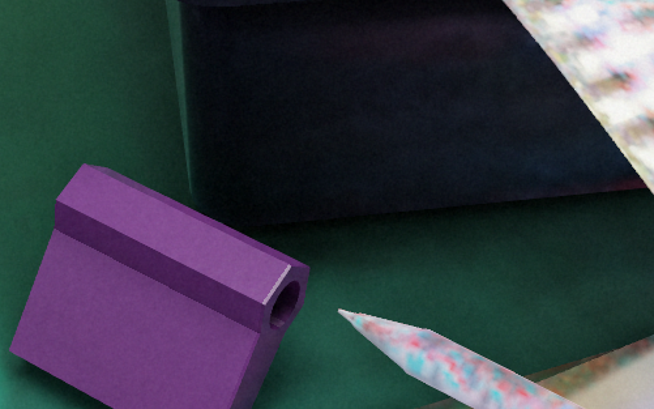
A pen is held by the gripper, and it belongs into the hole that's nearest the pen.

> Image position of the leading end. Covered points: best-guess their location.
x=338, y=310
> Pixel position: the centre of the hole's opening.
x=284, y=305
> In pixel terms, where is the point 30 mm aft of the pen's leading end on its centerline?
x=490, y=387
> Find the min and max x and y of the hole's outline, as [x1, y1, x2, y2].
[269, 280, 299, 330]
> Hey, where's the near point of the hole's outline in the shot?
x=275, y=300
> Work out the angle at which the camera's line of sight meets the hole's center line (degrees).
69°
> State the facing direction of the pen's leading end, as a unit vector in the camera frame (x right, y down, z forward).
[-0.85, -0.43, 0.32]
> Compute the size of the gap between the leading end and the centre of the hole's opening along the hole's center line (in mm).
7.9 mm
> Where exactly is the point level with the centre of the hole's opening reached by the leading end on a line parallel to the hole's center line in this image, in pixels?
x=300, y=291
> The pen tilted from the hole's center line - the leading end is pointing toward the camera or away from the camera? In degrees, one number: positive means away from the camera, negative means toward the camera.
-1
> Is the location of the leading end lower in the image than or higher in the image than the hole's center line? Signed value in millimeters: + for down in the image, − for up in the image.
-3.3
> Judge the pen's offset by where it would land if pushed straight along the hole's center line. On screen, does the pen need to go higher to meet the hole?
No
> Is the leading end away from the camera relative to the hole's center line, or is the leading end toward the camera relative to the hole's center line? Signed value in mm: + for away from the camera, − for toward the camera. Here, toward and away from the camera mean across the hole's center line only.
3.9
